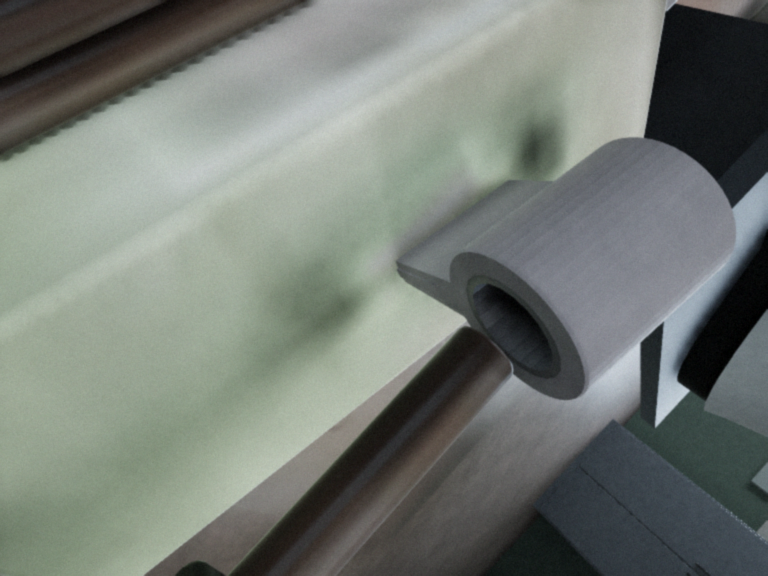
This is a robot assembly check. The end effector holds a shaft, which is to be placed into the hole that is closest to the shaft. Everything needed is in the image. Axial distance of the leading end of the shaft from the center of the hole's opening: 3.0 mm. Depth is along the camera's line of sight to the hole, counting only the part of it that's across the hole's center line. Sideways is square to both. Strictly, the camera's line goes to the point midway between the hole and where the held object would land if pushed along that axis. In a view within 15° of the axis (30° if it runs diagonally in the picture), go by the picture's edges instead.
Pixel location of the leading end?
(488, 348)
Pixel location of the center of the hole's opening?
(510, 327)
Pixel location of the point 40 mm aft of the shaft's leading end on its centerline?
(325, 527)
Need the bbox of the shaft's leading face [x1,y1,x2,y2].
[462, 323, 516, 372]
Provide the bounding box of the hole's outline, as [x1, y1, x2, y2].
[473, 283, 552, 370]
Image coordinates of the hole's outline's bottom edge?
(547, 369)
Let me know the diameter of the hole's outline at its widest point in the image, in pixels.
109 px
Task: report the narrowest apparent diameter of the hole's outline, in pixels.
43 px
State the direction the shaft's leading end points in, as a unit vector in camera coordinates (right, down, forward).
[0.69, -0.69, 0.22]
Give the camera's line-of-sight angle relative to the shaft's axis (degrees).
74°
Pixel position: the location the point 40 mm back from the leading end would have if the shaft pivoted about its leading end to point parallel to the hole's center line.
(301, 501)
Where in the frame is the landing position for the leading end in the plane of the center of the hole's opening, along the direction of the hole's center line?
(500, 338)
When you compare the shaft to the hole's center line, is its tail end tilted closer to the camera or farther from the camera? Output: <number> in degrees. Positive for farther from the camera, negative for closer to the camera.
5
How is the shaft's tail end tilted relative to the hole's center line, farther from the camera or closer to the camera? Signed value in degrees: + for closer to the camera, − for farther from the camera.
-5
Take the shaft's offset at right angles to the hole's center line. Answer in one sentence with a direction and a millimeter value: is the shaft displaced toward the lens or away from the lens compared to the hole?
It is displaced 6.2 mm away from the lens.
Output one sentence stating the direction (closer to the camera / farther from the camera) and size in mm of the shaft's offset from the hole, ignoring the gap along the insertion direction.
The shaft is 6.2 mm farther from the camera.
